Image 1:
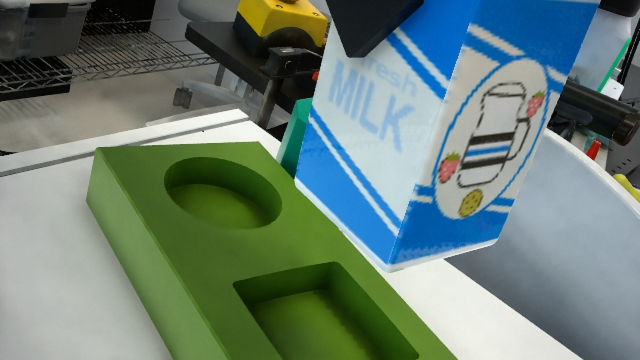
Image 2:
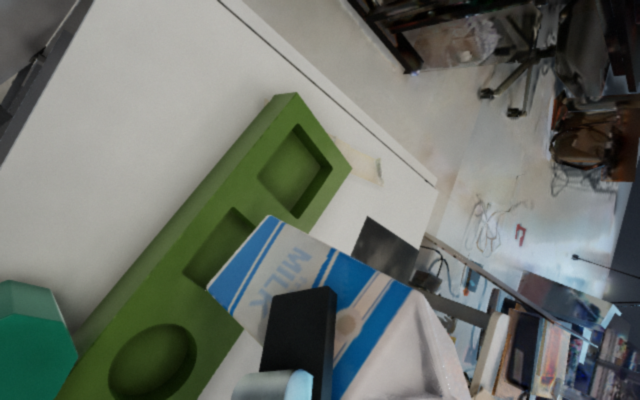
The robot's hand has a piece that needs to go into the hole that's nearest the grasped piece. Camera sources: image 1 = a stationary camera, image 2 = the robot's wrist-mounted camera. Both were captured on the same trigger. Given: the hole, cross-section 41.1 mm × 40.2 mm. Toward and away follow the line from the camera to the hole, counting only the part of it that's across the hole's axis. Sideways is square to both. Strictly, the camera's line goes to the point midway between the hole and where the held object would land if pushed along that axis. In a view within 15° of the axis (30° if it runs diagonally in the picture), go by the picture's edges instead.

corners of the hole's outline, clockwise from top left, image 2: [232, 205], [279, 247], [235, 310], [179, 273]
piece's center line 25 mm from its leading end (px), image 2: [295, 296]
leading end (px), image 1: [392, 216]
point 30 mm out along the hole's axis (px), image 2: [265, 275]
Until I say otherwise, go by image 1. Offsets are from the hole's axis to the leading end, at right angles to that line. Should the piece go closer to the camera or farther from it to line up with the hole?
Closer
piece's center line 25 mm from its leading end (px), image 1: [421, 128]
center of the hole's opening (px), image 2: [233, 259]
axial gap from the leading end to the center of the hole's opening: 35.3 mm
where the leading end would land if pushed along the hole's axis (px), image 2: [224, 252]
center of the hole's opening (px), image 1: [325, 319]
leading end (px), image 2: [262, 271]
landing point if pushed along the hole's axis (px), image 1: [344, 314]
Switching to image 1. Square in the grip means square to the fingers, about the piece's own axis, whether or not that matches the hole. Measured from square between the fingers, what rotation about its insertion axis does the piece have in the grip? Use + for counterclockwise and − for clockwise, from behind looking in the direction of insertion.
-2°
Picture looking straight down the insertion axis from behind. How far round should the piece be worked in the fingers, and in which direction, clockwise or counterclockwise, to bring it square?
2° counterclockwise
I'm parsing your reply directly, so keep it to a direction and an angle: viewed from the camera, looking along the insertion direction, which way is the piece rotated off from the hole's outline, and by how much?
clockwise 2°
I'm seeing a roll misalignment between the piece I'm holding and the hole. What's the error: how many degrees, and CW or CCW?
2° CW
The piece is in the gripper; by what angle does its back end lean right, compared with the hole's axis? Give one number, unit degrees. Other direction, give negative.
-7
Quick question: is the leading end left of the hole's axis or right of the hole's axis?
right
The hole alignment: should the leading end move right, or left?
left
